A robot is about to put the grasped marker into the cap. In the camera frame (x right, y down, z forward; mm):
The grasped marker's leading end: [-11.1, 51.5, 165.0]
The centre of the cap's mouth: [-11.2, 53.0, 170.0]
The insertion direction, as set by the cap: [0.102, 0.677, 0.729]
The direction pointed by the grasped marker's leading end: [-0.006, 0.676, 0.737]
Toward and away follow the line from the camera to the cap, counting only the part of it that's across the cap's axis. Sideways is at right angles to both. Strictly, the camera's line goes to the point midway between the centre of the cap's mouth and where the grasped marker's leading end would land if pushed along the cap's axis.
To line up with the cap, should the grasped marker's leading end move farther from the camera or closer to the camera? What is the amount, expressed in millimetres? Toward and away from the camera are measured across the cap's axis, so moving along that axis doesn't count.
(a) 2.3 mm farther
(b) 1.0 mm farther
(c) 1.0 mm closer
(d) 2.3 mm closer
a
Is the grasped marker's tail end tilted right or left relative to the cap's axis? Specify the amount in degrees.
right, 5.7°
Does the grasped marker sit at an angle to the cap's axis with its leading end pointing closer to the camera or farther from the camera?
farther
